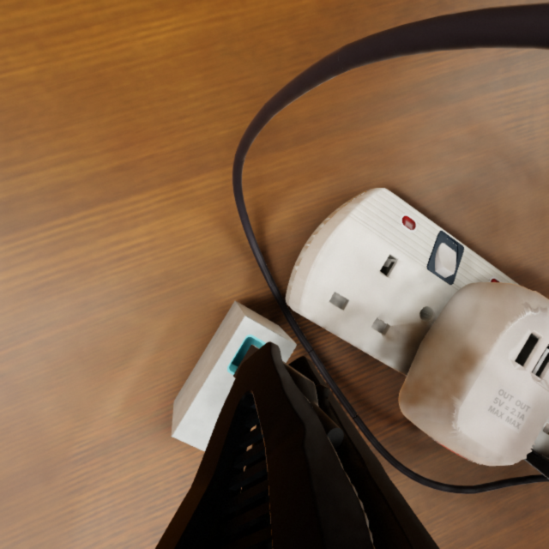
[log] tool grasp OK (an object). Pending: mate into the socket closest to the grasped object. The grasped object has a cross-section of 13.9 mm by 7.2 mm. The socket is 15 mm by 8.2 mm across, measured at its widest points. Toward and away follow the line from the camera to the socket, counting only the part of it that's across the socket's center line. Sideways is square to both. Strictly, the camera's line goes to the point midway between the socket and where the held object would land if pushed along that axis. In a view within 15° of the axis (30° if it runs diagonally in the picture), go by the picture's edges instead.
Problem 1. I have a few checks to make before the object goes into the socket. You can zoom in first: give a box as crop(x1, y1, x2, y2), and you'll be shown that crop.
crop(190, 320, 290, 420)
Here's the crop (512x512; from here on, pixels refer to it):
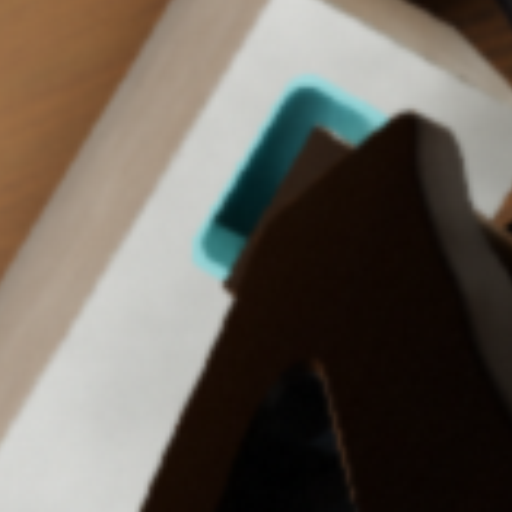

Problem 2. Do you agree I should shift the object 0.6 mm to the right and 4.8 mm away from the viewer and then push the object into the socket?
Not yet. Tilt the object's tail end 11° to the left and 6° toward the viewer, pivoting on its leading end. Then make that move, and slide it straight in.

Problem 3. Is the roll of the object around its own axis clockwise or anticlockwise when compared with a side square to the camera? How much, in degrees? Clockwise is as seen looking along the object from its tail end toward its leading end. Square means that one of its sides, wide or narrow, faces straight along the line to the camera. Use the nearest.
anticlockwise, 11°

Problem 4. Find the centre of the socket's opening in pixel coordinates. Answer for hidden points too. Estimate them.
x=291, y=190

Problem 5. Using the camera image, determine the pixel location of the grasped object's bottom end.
x=295, y=218

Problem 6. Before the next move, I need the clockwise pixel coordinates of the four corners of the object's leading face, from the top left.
x=316, y=122, x=368, y=152, x=274, y=314, x=220, y=286

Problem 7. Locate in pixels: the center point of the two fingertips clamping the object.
x=437, y=215

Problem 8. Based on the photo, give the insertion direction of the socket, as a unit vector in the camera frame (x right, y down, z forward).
[-0.22, -0.11, 0.97]

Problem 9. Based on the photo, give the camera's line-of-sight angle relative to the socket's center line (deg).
20°

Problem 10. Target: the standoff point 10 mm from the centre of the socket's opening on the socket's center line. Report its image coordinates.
x=313, y=235

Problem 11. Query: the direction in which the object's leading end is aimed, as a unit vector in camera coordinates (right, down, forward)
[-0.43, -0.11, 0.90]

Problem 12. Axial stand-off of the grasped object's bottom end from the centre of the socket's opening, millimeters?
18.2 mm

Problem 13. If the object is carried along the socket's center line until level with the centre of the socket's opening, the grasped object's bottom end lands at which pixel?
x=258, y=137
